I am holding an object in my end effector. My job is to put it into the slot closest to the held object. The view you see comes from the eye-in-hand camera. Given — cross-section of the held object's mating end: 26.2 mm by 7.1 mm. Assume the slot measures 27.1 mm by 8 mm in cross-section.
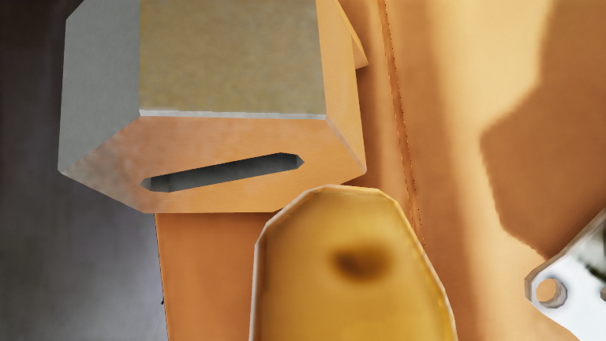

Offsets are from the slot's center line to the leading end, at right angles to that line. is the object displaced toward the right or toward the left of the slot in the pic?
toward the right

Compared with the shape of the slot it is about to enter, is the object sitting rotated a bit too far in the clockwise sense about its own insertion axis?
Yes

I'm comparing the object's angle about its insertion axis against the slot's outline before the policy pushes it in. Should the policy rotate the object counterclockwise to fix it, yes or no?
Yes.

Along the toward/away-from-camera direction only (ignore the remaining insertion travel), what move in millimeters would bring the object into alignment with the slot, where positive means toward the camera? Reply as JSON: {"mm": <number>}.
{"mm": -10.9}

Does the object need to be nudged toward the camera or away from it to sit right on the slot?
Away from it

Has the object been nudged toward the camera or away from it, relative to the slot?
Toward it
